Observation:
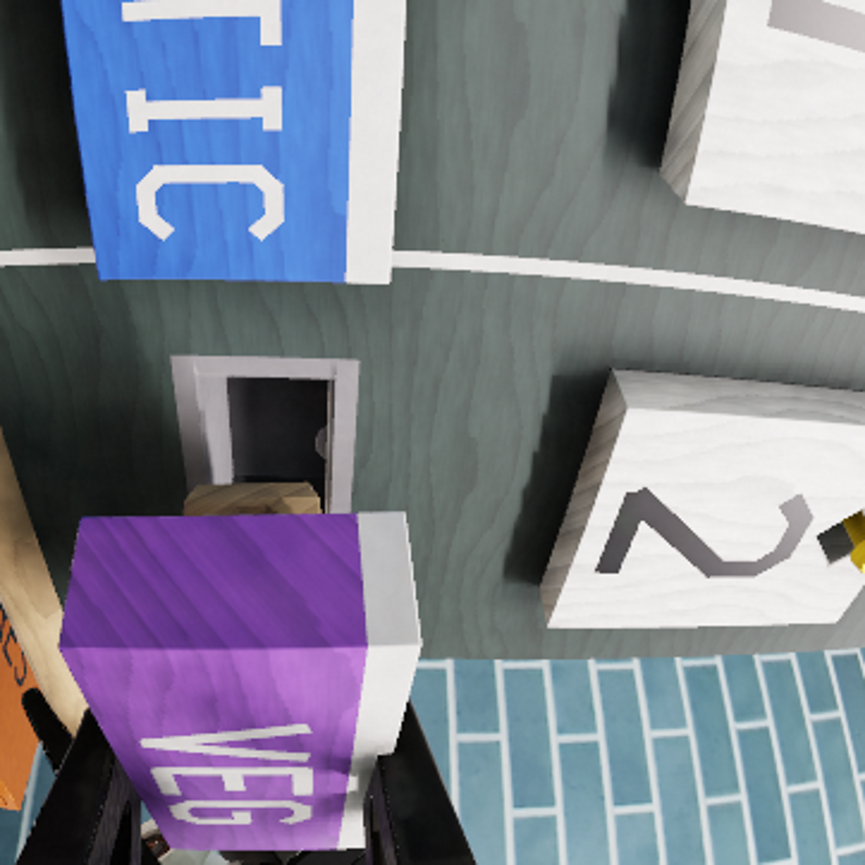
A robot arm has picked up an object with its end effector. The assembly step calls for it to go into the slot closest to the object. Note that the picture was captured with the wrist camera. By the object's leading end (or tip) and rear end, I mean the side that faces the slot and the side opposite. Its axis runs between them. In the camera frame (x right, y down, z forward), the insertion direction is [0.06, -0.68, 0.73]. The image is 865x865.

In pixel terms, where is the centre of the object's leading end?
(258, 560)
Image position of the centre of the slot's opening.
(268, 479)
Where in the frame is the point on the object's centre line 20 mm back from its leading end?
(257, 676)
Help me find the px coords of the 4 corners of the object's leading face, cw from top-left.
(193, 480), (312, 478), (310, 622), (217, 623)
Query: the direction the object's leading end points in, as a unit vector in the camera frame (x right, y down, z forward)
[-0.01, -0.75, 0.66]
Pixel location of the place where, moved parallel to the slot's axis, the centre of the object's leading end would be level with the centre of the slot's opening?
(267, 487)
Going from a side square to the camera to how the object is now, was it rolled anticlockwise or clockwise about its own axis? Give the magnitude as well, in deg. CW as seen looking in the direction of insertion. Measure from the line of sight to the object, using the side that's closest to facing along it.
Anticlockwise, 3 degrees
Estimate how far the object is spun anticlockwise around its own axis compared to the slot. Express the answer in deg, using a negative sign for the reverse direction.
0
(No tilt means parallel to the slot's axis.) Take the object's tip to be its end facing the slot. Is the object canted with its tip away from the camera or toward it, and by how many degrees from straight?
Tip toward the camera, 5°
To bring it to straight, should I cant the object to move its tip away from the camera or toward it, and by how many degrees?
Tip away from the camera, 5°
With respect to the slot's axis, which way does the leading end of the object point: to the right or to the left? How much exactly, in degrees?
Left, 5 degrees
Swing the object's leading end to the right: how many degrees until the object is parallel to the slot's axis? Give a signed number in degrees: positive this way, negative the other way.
5
